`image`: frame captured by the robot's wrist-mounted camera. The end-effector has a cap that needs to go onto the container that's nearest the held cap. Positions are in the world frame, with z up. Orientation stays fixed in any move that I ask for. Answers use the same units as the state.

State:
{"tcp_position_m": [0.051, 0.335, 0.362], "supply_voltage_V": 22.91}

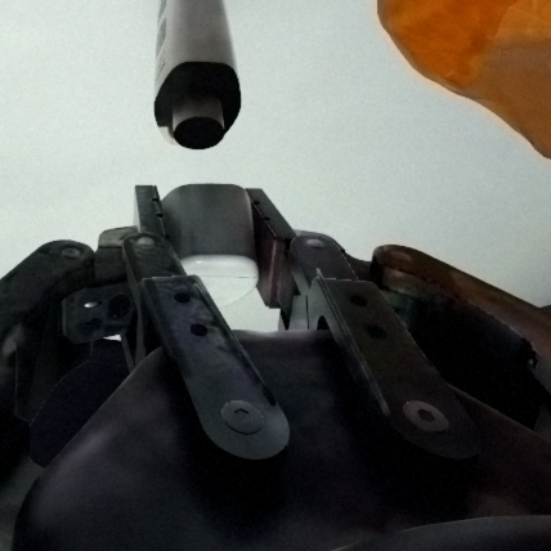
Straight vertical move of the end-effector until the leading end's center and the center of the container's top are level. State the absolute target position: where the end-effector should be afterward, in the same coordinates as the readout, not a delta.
[0.051, 0.335, 0.331]
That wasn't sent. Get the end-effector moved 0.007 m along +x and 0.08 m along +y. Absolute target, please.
[0.058, 0.415, 0.362]
